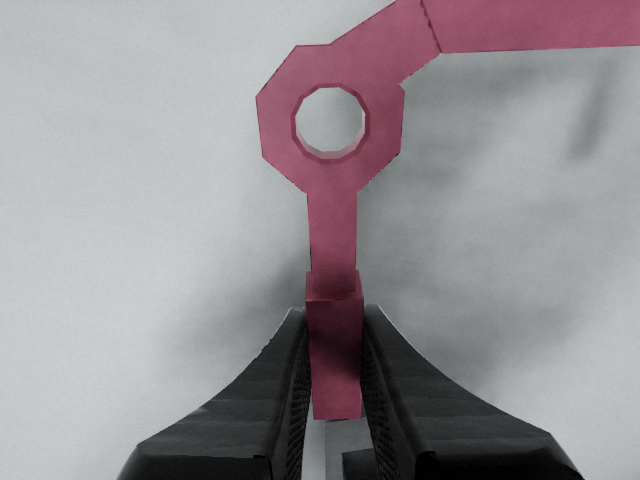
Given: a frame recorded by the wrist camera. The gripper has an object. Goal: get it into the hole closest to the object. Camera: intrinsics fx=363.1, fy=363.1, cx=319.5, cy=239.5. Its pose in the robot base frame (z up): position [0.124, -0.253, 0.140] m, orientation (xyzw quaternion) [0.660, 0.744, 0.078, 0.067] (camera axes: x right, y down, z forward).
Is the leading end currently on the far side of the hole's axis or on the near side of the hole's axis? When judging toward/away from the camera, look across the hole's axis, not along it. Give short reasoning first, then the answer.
Leading end at [336, 401], hole at [364, 464]
Gap along the axis ≈ 27.5 mm
Pushed straight in, it lands at [348, 466]
Its miss has a component of 1.8 px to the far side
Scale that way ≈ 2.2 px/mm
Offset = 1.8 / 2.2 = 0.8 mm
Answer: far side
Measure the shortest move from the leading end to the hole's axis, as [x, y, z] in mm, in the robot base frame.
[-1.8, 5.8, 0.5]
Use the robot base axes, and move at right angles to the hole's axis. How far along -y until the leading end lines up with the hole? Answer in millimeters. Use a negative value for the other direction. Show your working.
Move right ≈ 6.0 mm, along [-0.29, 0.96, -0.05]
Move to the far side ≈ -0.8 mm, along [0.01, -0.05, -1.00]
y: 6.0 × 0.96 + -0.8 × -0.05 = 5.8 mm
Answer: -5.8
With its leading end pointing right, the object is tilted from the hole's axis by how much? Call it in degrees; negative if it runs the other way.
-7
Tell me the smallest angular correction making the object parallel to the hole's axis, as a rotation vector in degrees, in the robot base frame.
[5, -17, 8]
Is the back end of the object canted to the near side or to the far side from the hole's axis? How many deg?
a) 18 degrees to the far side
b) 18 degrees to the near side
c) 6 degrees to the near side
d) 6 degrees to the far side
b
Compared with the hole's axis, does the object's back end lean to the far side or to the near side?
near side
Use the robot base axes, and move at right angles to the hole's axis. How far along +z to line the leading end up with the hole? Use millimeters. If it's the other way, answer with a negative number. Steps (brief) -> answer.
Move right ≈ 6.0 mm, along [-0.29, 0.96, -0.05]
Move to the far side ≈ -0.8 mm, along [0.01, -0.05, -1.00]
z: 6.0 × -0.05 + -0.8 × -1.0 = 0.5 mm
Answer: 0.5
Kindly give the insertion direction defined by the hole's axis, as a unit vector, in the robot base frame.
[0.96, 0.29, 0.00]
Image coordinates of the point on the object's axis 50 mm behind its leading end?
[333, 289]
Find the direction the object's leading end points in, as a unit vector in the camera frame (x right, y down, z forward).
[0.04, 0.87, 0.50]
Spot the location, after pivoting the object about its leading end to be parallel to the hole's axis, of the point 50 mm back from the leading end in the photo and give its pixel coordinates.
[310, 268]
